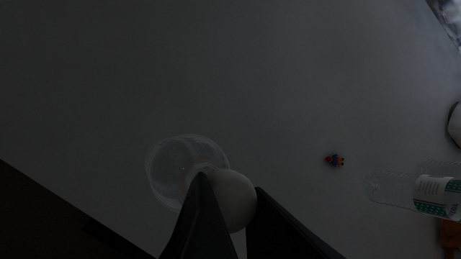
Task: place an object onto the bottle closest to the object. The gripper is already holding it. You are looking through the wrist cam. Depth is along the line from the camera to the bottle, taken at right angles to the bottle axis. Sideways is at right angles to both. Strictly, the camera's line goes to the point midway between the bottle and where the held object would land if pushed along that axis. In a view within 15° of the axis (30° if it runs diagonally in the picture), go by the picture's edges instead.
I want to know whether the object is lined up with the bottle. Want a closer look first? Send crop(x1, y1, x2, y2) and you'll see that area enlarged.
crop(160, 120, 280, 240)
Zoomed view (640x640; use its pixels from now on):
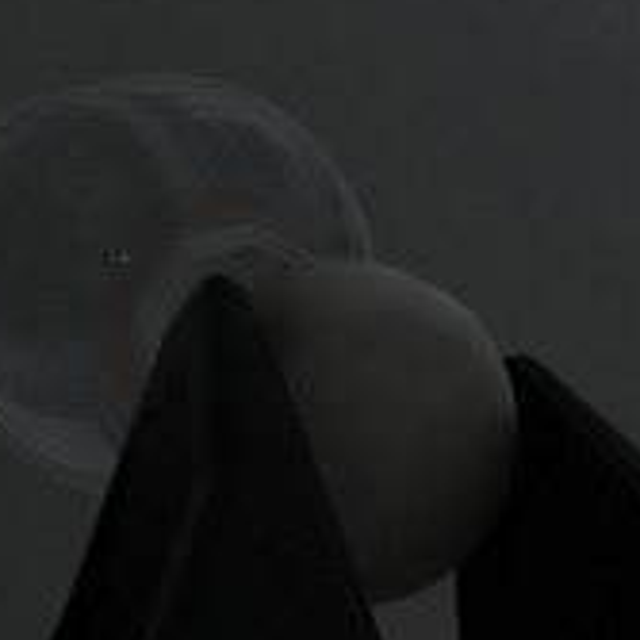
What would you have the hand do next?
Move the object 3 mm up in the image. Then guide it straight on.
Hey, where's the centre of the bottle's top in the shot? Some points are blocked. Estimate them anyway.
[251, 327]
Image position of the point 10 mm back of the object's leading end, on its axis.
[368, 438]
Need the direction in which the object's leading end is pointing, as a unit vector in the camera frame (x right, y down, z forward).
[-0.34, 0.05, 0.94]
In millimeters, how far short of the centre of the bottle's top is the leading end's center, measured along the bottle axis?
33 mm
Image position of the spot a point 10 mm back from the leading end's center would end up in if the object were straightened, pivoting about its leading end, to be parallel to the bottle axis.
[371, 437]
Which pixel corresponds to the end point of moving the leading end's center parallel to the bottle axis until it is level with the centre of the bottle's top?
[236, 353]
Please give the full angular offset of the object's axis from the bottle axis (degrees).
1.8°
